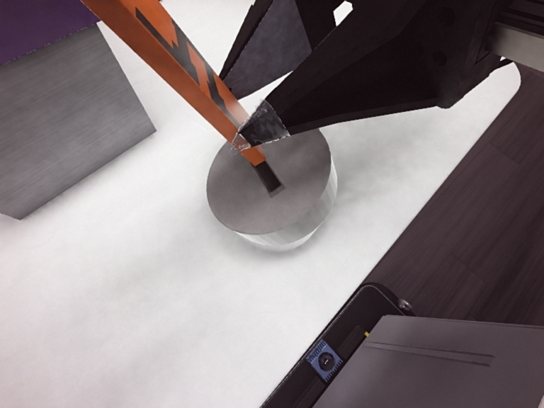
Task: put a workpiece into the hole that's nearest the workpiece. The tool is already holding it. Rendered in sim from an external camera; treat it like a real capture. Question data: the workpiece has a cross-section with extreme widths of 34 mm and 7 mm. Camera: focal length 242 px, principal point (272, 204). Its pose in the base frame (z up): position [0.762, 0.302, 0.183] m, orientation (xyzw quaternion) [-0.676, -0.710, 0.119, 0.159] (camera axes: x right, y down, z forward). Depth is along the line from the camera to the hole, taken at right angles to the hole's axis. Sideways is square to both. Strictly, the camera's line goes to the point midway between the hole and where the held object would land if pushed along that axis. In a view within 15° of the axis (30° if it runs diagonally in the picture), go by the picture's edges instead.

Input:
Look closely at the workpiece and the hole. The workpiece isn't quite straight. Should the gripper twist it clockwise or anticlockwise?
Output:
anticlockwise

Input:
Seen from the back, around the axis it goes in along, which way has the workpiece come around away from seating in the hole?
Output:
Clockwise

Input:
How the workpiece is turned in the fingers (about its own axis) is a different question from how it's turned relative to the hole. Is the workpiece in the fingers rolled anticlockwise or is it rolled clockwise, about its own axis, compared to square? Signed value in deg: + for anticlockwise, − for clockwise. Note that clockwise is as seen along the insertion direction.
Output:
-14

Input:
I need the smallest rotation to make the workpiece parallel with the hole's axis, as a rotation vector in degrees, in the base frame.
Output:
[-4, -2, -1]

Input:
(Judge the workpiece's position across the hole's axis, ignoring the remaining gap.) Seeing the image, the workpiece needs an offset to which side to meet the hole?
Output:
The left

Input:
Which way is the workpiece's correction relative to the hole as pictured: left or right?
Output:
Left

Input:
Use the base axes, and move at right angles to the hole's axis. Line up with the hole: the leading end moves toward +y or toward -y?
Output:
-y

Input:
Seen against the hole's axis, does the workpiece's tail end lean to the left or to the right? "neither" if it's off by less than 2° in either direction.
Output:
left

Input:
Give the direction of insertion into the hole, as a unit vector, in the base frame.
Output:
[0.00, 0.42, -0.91]

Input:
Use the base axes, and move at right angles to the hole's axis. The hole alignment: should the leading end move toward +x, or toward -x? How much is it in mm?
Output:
1.6 mm +x
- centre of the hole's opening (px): (262, 169)
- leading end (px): (252, 140)
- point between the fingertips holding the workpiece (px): (232, 118)
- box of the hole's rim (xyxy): [246, 148, 281, 193]
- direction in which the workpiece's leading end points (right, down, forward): [0.43, 0.34, 0.84]
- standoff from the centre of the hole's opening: 27.6 mm
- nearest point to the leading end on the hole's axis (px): (242, 144)
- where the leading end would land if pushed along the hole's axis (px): (270, 165)
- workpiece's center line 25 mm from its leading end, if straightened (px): (228, 107)
